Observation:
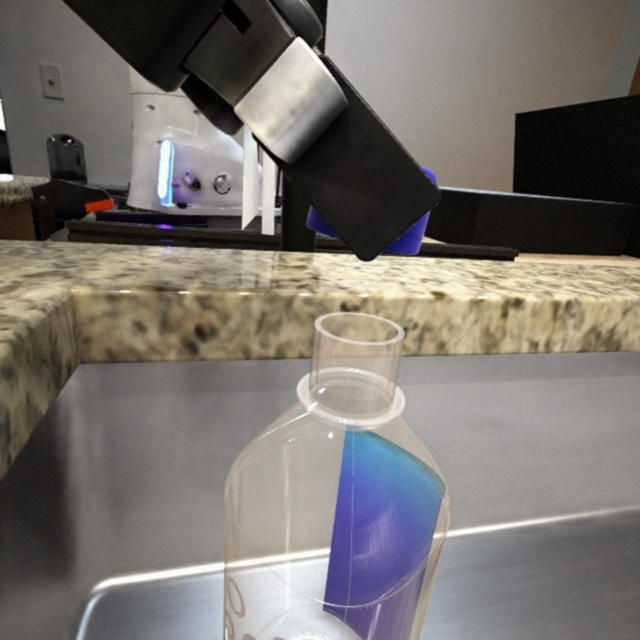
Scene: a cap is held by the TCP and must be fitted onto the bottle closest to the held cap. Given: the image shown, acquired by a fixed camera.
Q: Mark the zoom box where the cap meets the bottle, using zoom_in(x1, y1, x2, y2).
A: zoom_in(250, 180, 450, 380)
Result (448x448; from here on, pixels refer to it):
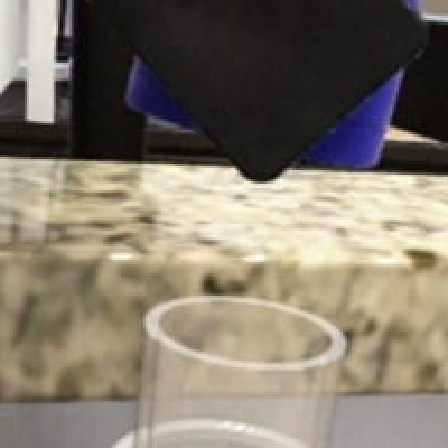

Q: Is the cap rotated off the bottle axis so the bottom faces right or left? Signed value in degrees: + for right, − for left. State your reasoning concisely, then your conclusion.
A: Bottom at [250, 132]
10 mm back along its center line: [273, 44]
If it were straight, that would be at [260, 42]
The difference has a component of 12.5 px right
At about 8.89 px/mm, that's 12.5 / 8.89 = 1.4 mm
Its rear end leans asin(1.4 / 10) = 8° that way, so its bottom points left
So: -8

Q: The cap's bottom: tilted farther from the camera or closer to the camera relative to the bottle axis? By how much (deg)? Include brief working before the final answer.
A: If it were straight, the cap would be seen about 82° from end-on
It's seen about 84° from end-on
Its rear end leans 84 - 82 = 2° farther from the camera, so its bottom points closer to the camera
So: Closer, 2°

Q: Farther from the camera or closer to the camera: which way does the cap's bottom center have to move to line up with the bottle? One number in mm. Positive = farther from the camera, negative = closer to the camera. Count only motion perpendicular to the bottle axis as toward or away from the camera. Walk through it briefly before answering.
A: Bottom at [250, 132], bottle at [244, 329]
Gap along the axis ≈ 24.3 mm
Pushed straight on, it lands at [226, 326]
Its miss has a component of 0.2 px farther from the camera
Scale that way ≈ 2.73 px/mm
Offset = 0.2 / 2.73 = 0.1 mm
So: -0.1

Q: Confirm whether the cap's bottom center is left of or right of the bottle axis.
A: Left

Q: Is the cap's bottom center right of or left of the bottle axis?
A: Left

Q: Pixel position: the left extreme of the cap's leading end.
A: [126, 100]

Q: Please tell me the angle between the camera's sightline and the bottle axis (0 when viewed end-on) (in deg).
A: 70°

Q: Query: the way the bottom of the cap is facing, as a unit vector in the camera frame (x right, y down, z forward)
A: [-0.23, 0.92, 0.31]
